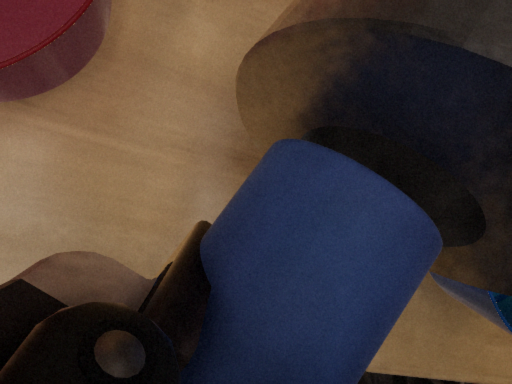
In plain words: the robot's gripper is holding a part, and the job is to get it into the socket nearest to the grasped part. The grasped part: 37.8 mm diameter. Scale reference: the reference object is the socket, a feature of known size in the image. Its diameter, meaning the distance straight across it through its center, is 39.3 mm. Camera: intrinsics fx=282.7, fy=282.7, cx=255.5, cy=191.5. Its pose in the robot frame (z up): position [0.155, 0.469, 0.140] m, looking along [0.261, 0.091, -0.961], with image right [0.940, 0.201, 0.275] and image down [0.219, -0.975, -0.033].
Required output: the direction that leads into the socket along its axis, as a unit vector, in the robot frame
[0.44, 0.90, 0.00]
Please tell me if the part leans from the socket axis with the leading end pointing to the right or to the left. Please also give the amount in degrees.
1 deg right
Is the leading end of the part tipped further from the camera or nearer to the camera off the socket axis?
nearer
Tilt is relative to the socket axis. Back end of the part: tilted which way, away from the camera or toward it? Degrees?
Away from the camera, 5°
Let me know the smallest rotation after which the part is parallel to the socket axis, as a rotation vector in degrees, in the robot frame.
[-4, 2, -1]
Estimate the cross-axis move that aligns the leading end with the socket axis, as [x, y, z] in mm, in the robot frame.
[4.3, -2.1, 0.1]
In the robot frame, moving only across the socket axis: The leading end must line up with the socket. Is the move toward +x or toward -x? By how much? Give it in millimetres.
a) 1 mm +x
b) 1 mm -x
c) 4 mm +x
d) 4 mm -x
c
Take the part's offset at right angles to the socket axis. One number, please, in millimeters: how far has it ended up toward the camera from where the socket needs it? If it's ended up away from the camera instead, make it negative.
+2 mm
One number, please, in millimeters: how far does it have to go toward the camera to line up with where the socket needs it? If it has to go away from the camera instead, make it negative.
-2 mm
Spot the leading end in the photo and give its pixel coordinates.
[347, 195]
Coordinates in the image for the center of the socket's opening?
[375, 191]
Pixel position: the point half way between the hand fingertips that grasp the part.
[243, 299]
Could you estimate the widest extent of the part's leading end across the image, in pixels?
199
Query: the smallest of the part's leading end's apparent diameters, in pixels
57
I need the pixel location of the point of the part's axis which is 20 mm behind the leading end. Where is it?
[292, 275]
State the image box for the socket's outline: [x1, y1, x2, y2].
[298, 126, 485, 246]
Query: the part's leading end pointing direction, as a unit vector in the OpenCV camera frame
[0.59, -0.80, 0.11]
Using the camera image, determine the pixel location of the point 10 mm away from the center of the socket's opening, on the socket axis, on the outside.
[350, 229]
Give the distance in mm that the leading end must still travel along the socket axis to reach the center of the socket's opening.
5 mm
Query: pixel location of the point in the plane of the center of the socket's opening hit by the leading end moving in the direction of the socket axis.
[359, 177]
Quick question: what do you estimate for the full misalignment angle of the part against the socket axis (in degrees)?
5
